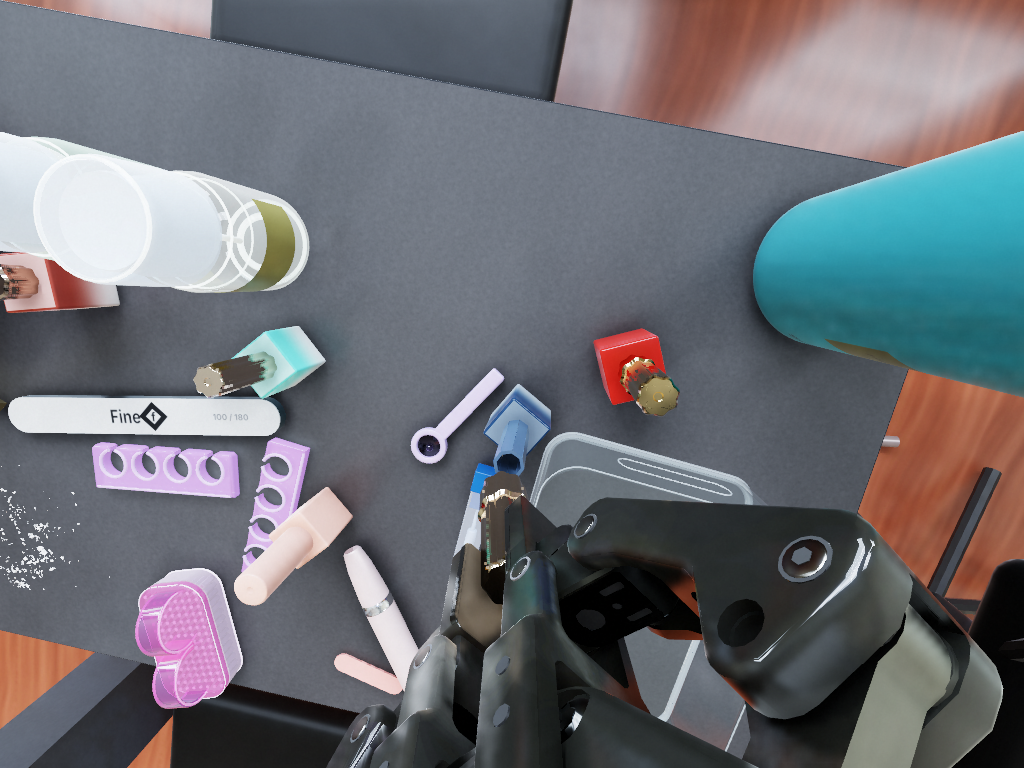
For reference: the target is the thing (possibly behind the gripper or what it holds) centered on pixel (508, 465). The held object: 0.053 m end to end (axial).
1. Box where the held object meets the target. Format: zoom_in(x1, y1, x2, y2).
zoom_in(450, 430, 550, 530)
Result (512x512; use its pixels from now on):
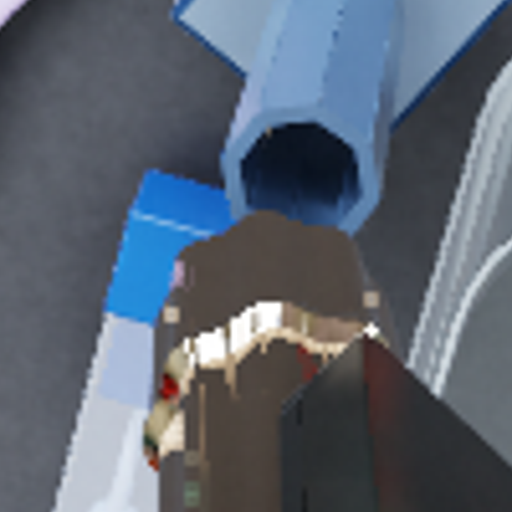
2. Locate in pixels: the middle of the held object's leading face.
(271, 317)
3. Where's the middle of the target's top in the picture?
(301, 179)
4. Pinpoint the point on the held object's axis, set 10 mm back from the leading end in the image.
(278, 386)
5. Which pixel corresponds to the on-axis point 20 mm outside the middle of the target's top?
(279, 271)
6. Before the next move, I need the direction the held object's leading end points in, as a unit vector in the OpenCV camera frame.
[-0.06, -0.27, 0.96]
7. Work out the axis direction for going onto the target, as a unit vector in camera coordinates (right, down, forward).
[0.08, -0.19, 0.98]
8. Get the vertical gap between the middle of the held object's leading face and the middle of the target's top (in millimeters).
29 mm
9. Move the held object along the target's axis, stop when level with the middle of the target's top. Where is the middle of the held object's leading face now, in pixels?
(304, 176)
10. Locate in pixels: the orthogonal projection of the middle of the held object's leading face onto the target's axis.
(267, 320)
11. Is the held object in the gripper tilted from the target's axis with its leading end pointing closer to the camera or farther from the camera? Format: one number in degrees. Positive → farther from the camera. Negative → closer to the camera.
-2
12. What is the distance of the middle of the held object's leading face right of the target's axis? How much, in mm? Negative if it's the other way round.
0
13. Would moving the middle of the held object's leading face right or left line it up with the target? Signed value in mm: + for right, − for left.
0
